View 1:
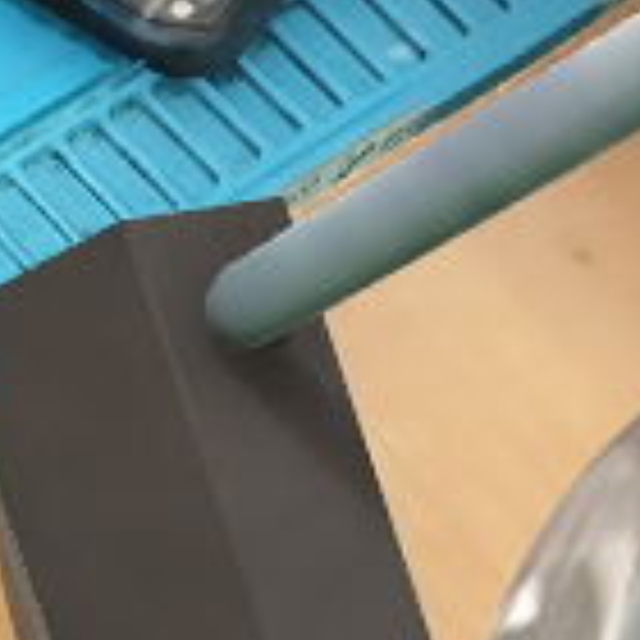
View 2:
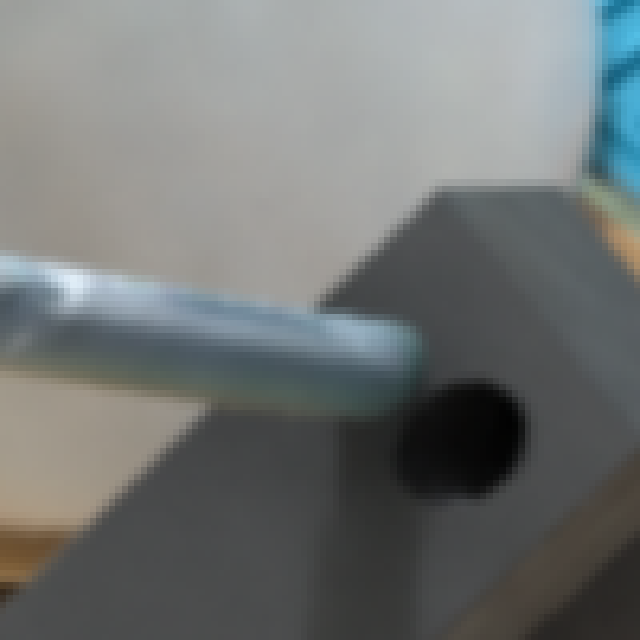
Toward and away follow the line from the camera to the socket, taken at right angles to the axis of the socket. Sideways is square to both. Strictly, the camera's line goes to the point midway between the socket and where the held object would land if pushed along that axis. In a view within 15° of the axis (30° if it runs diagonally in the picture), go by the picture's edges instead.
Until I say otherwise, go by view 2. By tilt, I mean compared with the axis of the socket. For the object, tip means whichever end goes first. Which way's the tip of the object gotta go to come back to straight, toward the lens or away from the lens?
Toward

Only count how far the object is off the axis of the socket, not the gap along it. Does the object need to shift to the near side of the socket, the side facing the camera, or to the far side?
near

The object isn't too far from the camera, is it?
Yes, it is.

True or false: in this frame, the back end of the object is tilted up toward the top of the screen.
True

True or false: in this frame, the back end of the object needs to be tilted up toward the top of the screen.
False

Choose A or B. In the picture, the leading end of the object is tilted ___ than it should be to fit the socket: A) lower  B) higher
A

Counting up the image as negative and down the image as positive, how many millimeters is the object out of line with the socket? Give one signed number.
-4.2 mm

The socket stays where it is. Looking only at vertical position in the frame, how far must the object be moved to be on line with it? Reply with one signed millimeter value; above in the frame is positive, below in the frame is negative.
-4.2 mm
